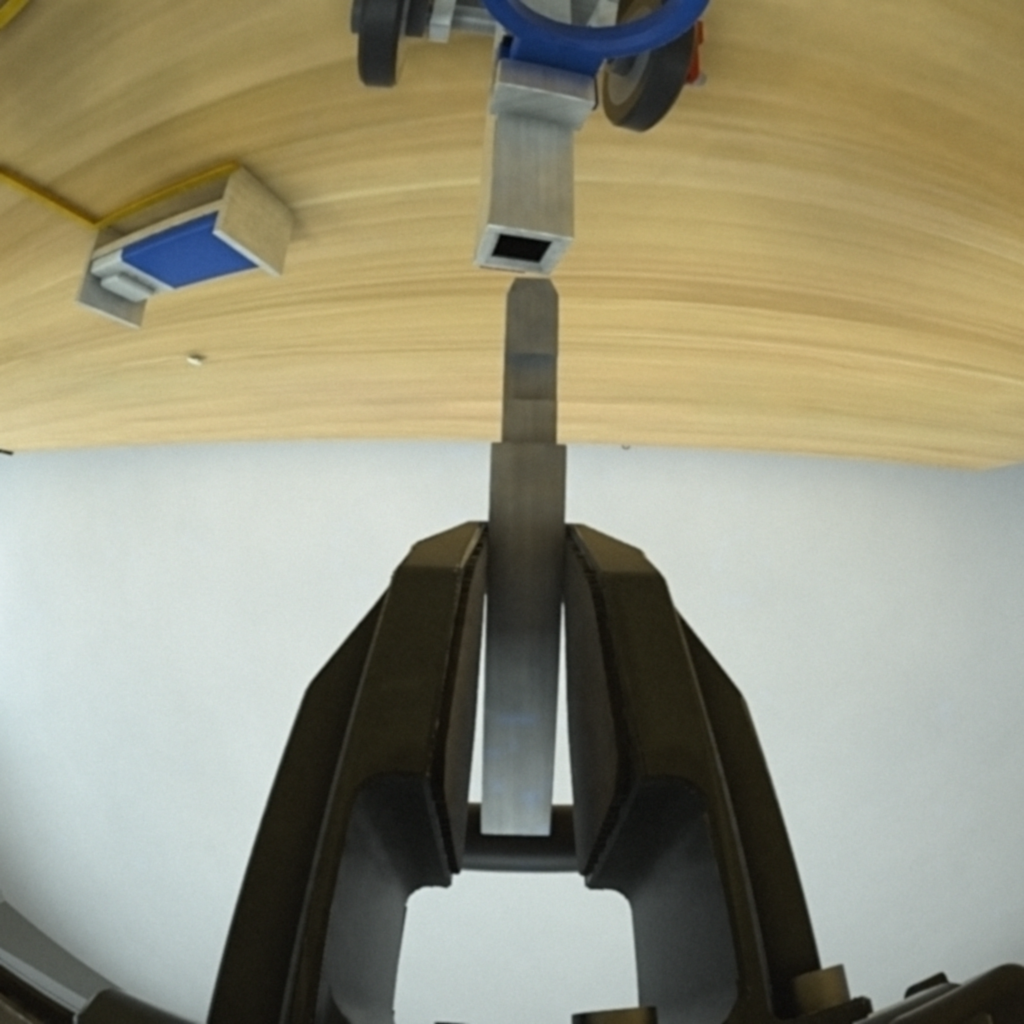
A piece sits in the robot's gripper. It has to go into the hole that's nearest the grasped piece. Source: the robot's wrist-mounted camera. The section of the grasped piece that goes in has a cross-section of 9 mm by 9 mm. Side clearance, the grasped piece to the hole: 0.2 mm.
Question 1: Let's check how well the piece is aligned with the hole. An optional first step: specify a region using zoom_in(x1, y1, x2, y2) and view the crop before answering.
zoom_in(400, 180, 670, 450)
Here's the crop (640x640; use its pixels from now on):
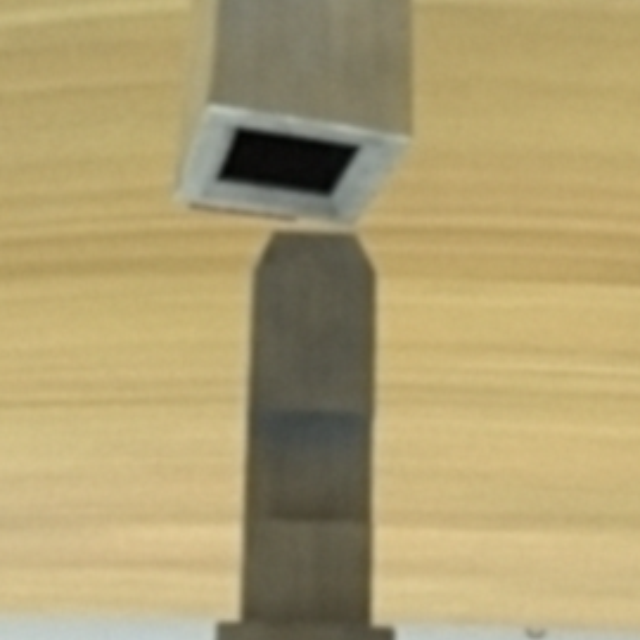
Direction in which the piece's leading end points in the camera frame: [0.03, -1.00, 0.03]
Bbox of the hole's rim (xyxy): [207, 129, 372, 211]
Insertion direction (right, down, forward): [0.04, -1.00, 0.03]
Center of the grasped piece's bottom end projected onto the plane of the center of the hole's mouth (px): (315, 192)
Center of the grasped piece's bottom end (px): (313, 247)
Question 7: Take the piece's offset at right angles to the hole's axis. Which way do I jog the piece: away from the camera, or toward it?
toward
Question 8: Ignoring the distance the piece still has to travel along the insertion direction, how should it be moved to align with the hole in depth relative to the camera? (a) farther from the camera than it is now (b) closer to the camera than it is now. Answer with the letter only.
b
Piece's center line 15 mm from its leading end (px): (309, 430)
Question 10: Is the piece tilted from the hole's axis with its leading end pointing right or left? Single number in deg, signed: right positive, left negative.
-0.7
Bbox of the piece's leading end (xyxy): [265, 225, 364, 269]
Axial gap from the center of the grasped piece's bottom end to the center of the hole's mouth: 5 mm
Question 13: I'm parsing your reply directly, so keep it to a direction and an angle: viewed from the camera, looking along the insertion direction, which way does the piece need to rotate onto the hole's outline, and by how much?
clockwise 13.1°
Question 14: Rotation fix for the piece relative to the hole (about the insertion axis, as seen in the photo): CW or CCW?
CW
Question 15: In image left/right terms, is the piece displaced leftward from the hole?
No
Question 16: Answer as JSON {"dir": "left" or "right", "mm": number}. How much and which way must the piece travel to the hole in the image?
{"dir": "left", "mm": 2}
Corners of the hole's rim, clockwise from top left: (233, 129), (372, 151), (334, 211), (207, 193)
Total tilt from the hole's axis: 0.7°
